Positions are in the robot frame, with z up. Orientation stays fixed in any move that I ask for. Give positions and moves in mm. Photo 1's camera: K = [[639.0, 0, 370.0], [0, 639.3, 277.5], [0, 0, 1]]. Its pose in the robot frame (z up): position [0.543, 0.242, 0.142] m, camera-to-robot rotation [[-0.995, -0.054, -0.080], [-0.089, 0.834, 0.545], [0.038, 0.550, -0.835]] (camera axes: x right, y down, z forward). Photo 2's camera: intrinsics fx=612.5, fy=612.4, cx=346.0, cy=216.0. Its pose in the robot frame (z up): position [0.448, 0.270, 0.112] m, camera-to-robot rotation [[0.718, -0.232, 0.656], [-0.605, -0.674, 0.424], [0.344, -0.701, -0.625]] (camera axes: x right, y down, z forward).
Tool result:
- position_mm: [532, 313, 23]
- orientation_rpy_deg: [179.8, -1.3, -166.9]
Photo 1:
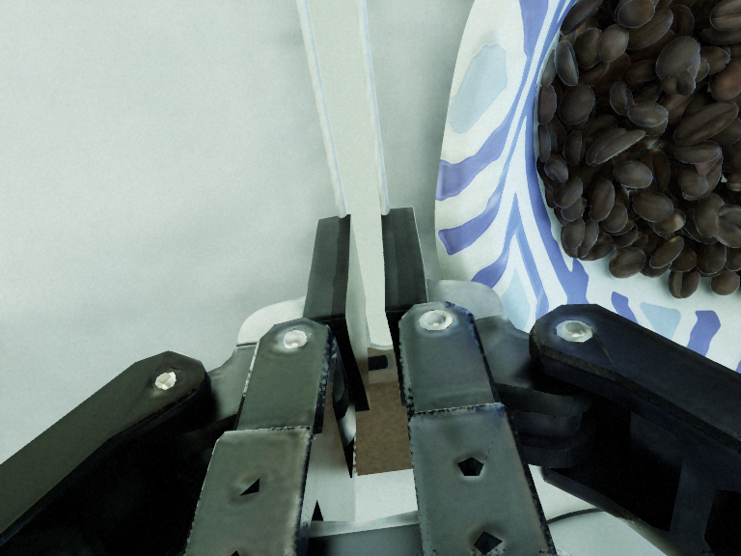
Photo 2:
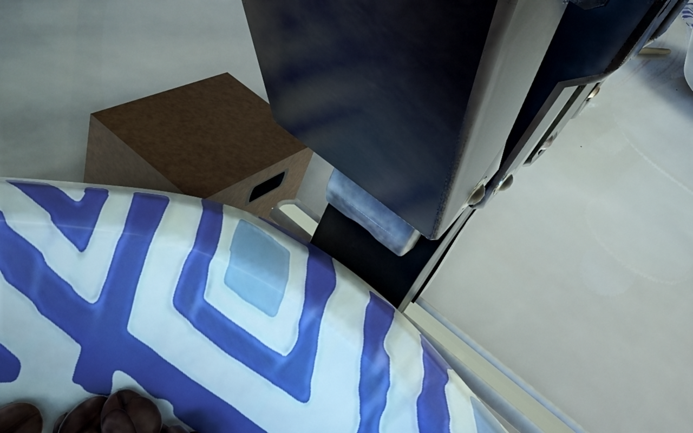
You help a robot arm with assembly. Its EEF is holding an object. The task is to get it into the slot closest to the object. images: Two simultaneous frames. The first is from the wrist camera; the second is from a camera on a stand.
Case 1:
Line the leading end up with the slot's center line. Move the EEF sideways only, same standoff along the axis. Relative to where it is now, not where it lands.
[6, 1, -4]
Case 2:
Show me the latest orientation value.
[179.8, -1.3, -166.9]
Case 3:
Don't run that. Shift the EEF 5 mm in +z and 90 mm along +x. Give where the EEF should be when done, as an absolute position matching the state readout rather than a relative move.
[622, 313, 28]
